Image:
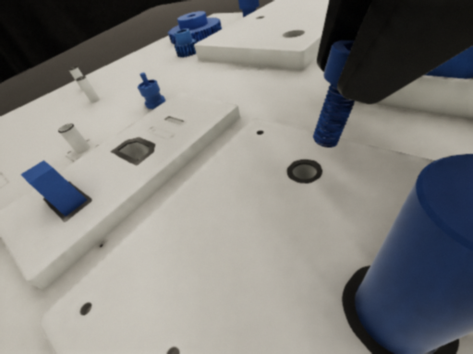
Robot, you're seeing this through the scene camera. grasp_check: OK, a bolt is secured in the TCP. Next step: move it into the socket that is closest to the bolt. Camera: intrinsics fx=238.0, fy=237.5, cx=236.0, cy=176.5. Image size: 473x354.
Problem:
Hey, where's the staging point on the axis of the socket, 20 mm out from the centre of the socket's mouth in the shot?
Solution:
(305, 125)

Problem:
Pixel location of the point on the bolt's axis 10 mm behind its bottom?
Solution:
(334, 113)

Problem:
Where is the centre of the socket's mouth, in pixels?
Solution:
(304, 170)

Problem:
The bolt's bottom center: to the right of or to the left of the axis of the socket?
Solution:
Right

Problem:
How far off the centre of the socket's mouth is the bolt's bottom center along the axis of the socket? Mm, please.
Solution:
13 mm

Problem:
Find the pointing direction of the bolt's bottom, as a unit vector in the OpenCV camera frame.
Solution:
[-0.04, 0.70, 0.71]

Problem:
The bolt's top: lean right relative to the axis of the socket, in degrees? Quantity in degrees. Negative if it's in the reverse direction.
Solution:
12.1

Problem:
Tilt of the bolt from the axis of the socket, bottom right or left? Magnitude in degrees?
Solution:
12.1 degrees left

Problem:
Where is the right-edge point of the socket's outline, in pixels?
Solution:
(317, 171)

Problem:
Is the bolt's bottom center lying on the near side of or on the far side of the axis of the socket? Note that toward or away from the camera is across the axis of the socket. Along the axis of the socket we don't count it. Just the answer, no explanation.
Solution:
Far side

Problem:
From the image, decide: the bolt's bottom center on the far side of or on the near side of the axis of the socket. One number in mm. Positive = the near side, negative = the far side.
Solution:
-2

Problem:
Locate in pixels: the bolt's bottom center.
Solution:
(324, 140)

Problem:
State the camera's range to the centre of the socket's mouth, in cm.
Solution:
9.3 cm

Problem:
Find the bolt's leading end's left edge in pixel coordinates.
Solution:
(312, 137)

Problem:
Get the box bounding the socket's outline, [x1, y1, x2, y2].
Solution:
[292, 162, 316, 179]

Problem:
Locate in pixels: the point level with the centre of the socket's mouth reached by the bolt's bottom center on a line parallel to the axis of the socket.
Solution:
(322, 167)
